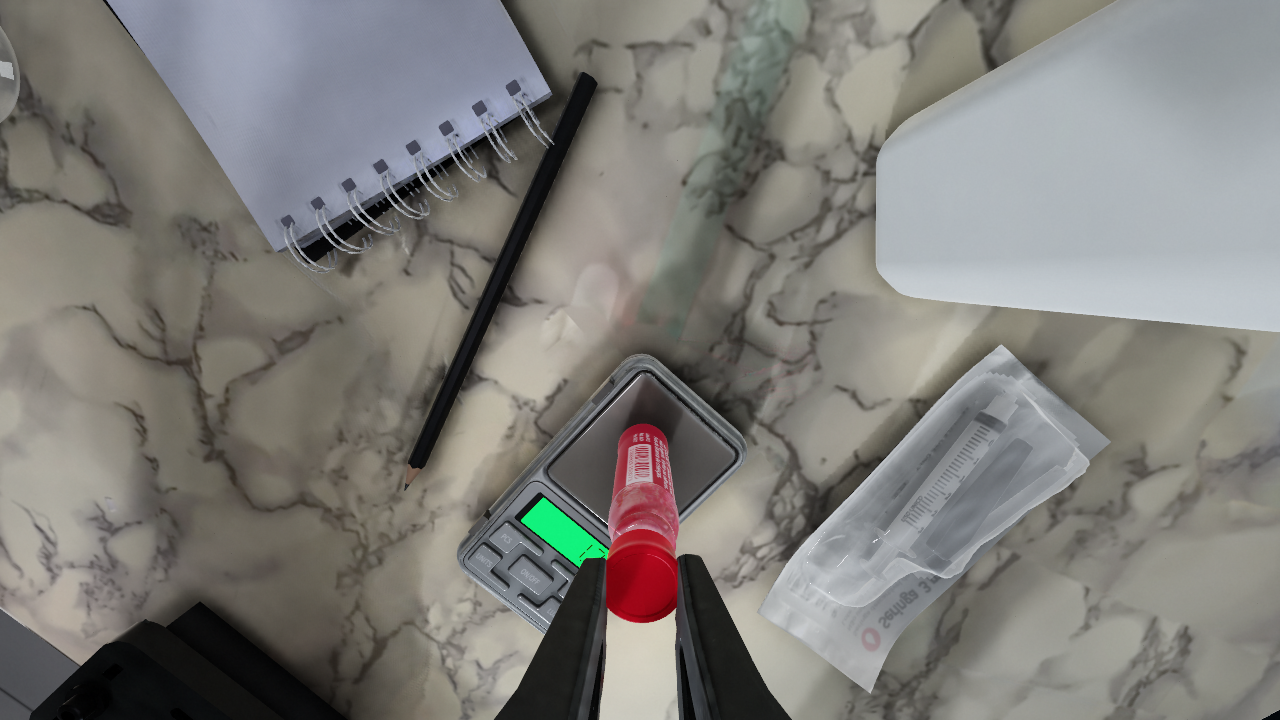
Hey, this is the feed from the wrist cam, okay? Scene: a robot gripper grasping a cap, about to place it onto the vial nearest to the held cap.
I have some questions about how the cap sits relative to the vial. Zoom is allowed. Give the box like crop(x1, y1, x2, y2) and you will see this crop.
crop(580, 500, 700, 620)
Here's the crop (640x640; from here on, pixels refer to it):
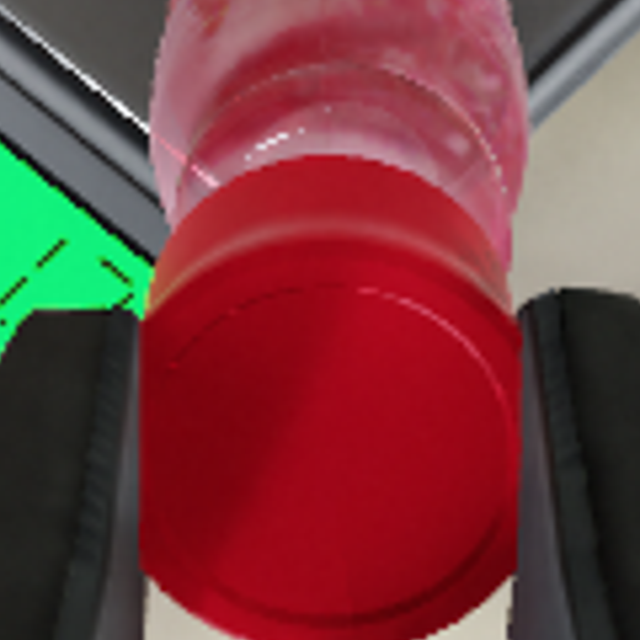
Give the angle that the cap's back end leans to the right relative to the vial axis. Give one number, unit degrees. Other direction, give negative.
0
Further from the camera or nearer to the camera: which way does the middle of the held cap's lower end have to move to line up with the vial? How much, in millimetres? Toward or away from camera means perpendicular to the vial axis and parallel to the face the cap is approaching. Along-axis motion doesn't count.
nearer, 0.3 mm
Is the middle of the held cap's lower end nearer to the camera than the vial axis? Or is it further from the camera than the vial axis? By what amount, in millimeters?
further, 0.3 mm
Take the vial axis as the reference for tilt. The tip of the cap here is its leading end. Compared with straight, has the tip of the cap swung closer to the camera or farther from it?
farther
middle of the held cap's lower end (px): (329, 320)
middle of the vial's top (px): (341, 258)
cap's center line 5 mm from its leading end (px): (329, 394)
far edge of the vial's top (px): (341, 409)
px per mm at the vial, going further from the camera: 19.6
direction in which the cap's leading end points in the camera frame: [0.00, -0.15, 0.99]
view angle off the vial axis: 36 degrees
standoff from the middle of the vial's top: 3.9 mm
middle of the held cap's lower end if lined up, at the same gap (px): (341, 315)
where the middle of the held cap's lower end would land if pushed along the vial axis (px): (329, 263)
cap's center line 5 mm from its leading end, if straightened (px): (329, 401)
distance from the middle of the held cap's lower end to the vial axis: 0.6 mm
